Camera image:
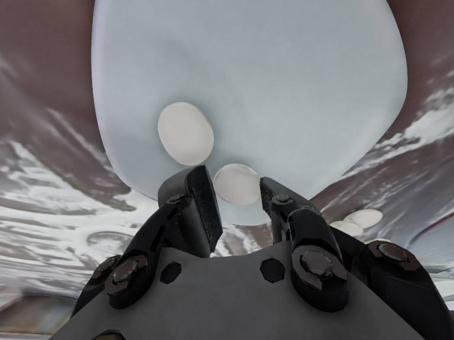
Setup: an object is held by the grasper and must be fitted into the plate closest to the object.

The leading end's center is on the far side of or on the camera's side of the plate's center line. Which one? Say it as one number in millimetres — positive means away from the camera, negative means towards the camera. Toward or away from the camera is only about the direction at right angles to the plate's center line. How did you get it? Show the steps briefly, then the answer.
Leading end at (238, 184), plate at (236, 150)
Gap along the axis ≈ 7.2 mm
Pushed straight in, it lands at (237, 178)
Its miss has a component of 27.9 px away from the camera
Scale that way ≈ 1.0 px/mm
Offset = 27.9 / 1.0 = 27.9 mm
=> 27.9

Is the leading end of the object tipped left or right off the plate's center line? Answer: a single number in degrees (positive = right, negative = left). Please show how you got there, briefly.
Leading end at (238, 184)
10 mm back along its center line: (237, 192)
If it were straight, that would be at (238, 192)
The difference has a component of 1.1 px left
At about 1.28 px/mm, that's 1.1 / 1.28 = 0.9 mm
Its back end leans asin(0.9 / 10) = 5° that way, so its leading end points right
=> 5

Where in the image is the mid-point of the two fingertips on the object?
(238, 187)

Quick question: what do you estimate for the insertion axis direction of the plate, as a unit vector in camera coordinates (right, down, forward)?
[0.01, -0.59, 0.81]

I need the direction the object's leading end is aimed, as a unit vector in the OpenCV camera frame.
[0.10, -0.56, 0.82]
